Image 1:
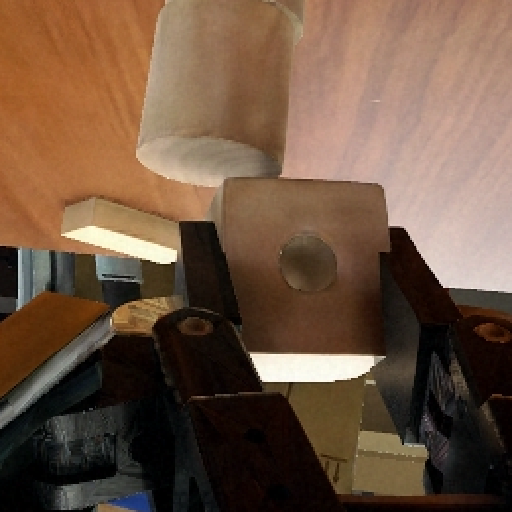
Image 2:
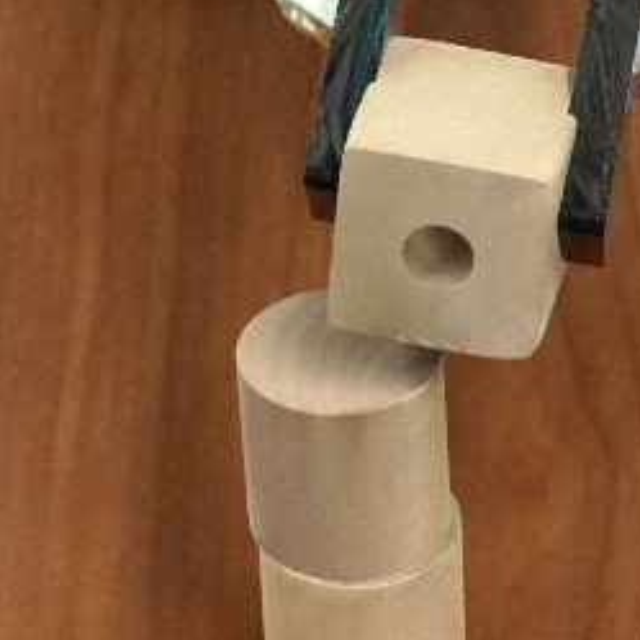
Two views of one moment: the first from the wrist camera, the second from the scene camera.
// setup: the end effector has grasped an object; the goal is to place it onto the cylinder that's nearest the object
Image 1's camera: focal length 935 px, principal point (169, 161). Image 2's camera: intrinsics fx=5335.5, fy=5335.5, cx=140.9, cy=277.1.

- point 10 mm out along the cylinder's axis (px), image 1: (203, 213)
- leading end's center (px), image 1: (286, 204)
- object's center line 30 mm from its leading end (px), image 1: (291, 367)
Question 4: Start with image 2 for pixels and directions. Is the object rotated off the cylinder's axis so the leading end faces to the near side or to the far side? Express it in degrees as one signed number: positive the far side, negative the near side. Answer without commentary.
-1
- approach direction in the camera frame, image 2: [0.06, 0.79, 0.60]
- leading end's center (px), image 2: (449, 290)
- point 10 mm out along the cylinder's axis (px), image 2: (335, 292)
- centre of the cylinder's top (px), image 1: (208, 164)
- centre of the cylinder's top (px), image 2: (338, 349)
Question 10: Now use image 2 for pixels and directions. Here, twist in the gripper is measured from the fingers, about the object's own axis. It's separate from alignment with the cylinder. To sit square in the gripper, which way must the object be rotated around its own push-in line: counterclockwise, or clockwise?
It must be rotated counterclockwise, by 3 degrees.
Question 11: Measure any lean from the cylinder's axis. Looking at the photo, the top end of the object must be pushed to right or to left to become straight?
left
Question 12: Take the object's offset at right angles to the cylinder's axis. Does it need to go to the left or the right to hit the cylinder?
left
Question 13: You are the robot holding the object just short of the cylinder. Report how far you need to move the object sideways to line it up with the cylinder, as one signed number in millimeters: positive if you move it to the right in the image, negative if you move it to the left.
-15.6 mm
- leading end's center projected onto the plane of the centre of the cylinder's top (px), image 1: (289, 166)
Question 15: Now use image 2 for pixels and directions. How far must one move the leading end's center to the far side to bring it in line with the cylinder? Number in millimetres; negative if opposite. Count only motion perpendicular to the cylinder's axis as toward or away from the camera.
-2.3
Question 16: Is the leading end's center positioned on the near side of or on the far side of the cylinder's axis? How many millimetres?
far side, 2.3 mm
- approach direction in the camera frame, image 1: [0.12, -0.94, 0.33]
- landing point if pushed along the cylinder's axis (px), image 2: (451, 334)
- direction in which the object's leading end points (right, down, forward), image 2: [-0.05, 0.81, 0.59]
